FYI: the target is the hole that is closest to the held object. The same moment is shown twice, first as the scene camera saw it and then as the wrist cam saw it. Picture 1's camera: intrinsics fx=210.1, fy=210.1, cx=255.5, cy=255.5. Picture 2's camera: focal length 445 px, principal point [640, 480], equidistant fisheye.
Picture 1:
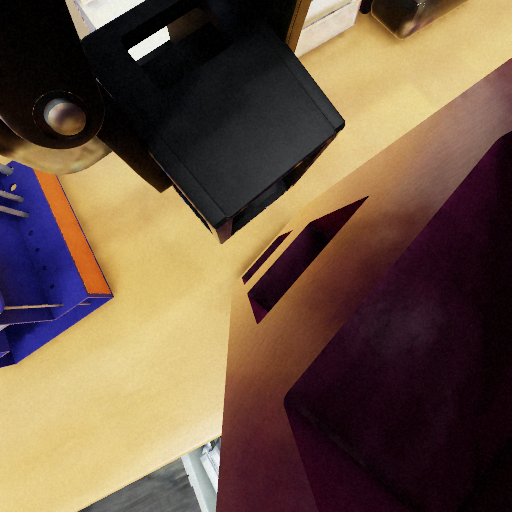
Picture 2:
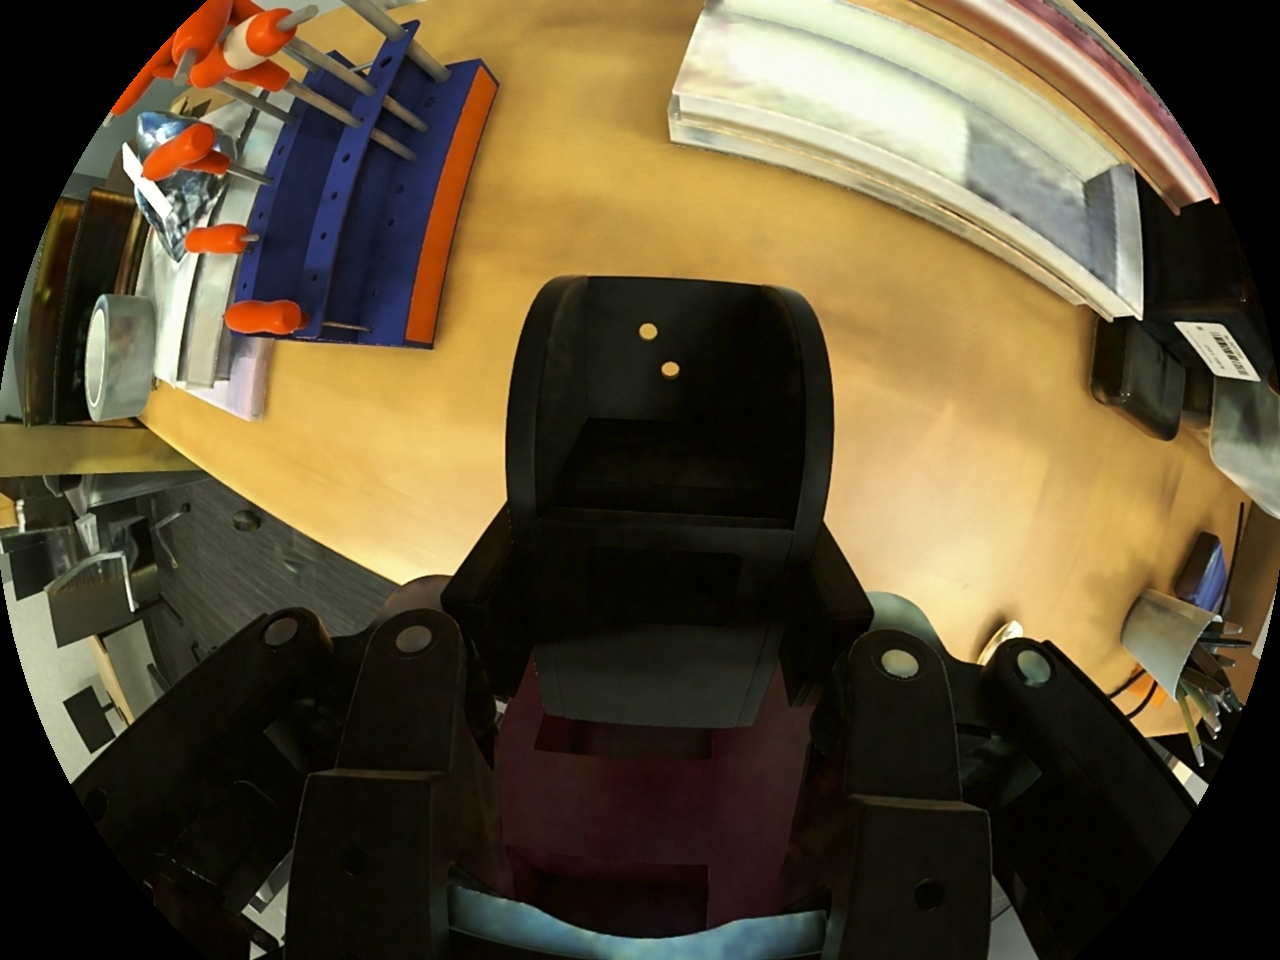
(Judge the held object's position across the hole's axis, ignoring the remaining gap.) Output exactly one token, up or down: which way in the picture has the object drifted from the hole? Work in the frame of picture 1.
up

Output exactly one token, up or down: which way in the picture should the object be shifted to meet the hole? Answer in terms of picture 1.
down

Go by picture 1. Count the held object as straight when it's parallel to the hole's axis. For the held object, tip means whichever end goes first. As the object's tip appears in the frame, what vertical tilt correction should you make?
Tip tilted up

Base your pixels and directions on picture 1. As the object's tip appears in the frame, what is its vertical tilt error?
Tip tilted down

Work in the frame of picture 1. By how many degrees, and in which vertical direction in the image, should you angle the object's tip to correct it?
7.9° up

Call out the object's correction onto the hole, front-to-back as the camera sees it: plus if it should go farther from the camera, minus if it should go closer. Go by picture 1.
+0.9 mm

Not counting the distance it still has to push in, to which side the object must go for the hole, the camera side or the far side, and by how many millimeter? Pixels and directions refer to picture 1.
To the far side, 0.9 mm.
